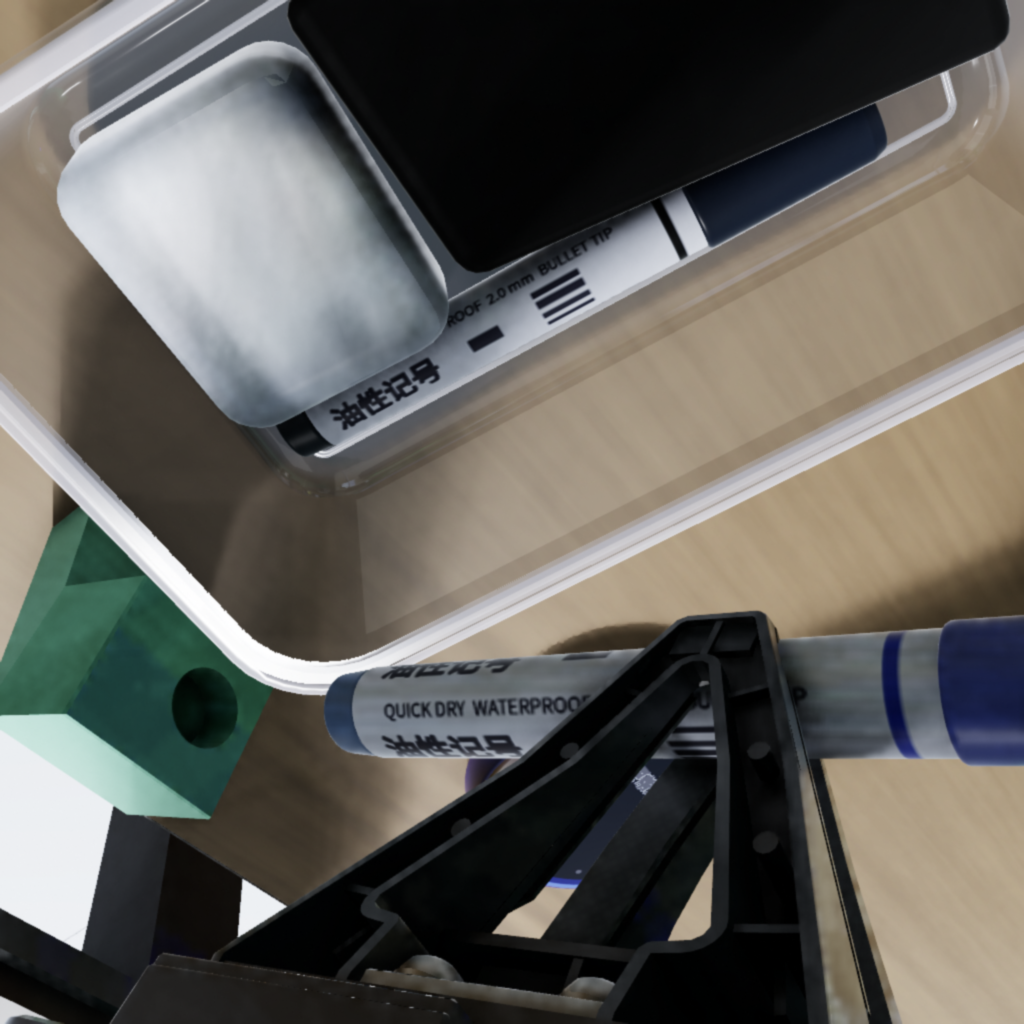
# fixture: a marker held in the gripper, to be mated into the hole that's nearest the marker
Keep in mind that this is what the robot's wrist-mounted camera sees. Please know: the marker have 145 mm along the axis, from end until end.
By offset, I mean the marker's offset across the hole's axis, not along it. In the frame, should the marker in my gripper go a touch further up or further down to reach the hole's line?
up
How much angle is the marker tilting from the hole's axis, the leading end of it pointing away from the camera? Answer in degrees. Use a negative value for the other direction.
-0.5
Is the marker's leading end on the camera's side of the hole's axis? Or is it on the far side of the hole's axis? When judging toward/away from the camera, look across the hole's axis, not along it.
camera's side
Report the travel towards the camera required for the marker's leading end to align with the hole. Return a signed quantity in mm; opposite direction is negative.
-4
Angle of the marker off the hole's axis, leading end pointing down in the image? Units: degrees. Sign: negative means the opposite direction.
+0.6
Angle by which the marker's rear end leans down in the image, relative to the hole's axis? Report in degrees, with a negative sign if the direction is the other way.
-0.6
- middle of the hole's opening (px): (205, 707)
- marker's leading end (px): (350, 713)
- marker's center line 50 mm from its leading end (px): (586, 705)
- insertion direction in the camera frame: [-0.82, 0.12, 0.56]
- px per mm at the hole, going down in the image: 4.9
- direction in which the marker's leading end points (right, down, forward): [-0.82, 0.13, 0.55]
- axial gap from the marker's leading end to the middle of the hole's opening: 44 mm
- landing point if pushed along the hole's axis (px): (191, 716)
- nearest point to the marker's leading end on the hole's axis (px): (364, 703)
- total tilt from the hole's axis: 0.8°
